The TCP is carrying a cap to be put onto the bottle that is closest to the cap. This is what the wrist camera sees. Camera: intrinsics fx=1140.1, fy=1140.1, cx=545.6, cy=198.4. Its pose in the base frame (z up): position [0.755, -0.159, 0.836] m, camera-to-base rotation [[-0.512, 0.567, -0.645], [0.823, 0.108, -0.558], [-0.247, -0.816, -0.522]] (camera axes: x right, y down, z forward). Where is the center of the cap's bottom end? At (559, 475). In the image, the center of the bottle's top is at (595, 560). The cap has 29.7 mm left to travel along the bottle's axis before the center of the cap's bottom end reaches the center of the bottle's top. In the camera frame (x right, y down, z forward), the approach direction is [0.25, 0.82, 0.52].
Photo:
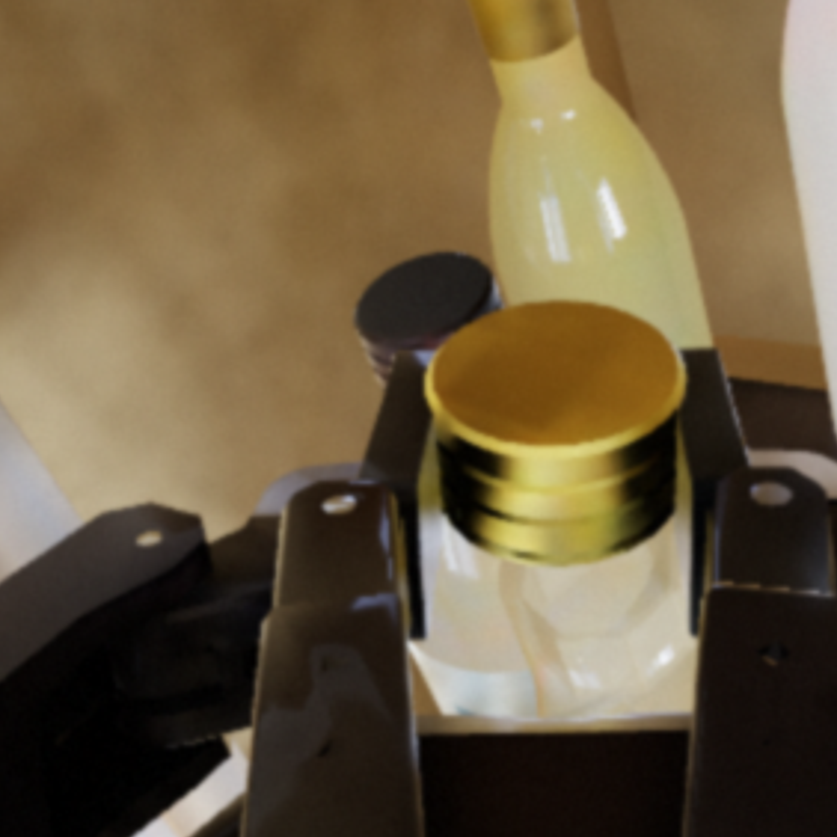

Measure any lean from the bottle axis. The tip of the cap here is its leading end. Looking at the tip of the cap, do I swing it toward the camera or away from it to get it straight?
Away
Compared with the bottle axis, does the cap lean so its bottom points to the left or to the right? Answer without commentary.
left
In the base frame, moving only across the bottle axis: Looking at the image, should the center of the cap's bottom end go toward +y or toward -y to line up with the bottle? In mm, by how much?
-y, 6.2 mm
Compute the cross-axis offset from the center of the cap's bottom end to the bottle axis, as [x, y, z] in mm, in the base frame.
[-7.4, -6.2, 0.0]
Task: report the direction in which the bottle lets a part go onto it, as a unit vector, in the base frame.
[0.00, 0.00, -1.00]
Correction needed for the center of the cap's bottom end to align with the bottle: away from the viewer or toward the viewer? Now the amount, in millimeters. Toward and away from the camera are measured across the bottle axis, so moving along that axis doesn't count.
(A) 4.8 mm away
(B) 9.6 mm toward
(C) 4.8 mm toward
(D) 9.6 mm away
D
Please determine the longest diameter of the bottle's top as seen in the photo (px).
202 px
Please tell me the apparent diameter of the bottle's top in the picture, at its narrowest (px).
159 px
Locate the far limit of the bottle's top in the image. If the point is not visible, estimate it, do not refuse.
(570, 490)
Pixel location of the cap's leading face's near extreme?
(591, 564)
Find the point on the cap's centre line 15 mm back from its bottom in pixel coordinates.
(555, 388)
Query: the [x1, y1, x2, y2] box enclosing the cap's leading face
[436, 399, 684, 568]
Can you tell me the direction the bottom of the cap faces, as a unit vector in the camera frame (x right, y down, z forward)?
[0.04, 0.89, 0.46]
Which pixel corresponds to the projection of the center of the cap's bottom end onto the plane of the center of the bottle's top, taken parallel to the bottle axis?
(606, 609)
